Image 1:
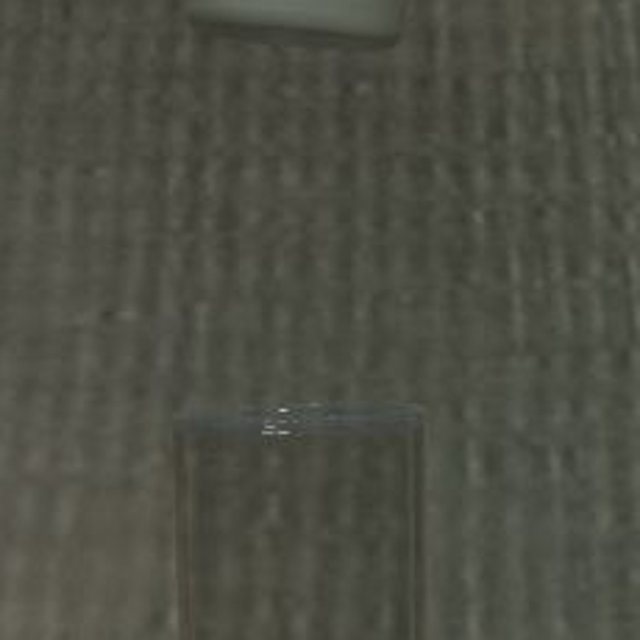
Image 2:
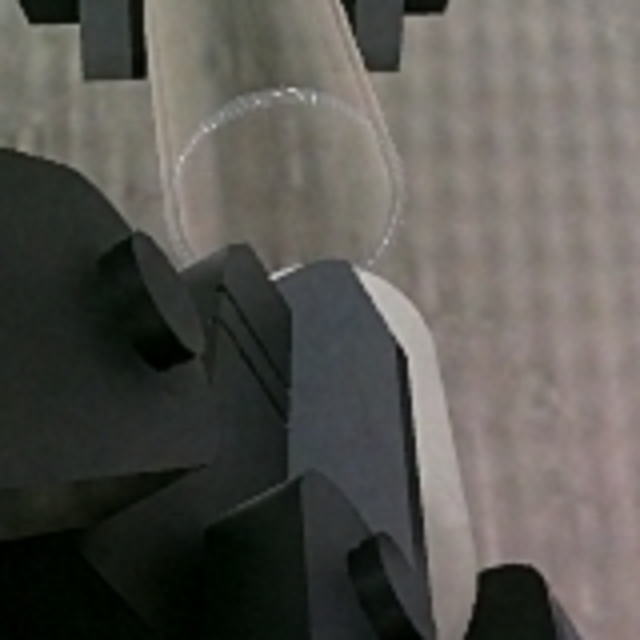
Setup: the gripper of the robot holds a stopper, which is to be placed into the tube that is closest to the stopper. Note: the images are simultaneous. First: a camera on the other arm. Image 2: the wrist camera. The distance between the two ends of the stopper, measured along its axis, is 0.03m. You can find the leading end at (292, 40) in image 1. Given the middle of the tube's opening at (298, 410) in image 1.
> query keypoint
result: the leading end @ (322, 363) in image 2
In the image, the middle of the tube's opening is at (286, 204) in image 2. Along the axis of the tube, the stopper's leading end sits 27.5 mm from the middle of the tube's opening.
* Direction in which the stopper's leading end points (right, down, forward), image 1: [-0.10, 0.96, 0.25]
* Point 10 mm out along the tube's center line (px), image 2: (298, 256)
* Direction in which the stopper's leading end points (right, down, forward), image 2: [-0.03, -0.30, 0.95]
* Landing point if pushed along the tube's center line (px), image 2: (285, 203)
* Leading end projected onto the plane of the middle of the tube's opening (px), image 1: (298, 410)
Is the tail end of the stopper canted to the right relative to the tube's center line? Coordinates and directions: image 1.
Yes
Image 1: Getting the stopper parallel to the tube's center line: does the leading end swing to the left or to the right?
Right
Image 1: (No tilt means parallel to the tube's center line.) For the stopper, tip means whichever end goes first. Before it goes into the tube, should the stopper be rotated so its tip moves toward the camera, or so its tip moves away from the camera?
It should be rotated so its tip moves toward the camera.
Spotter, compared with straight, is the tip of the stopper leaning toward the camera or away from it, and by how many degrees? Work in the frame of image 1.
Away from the camera, 3°
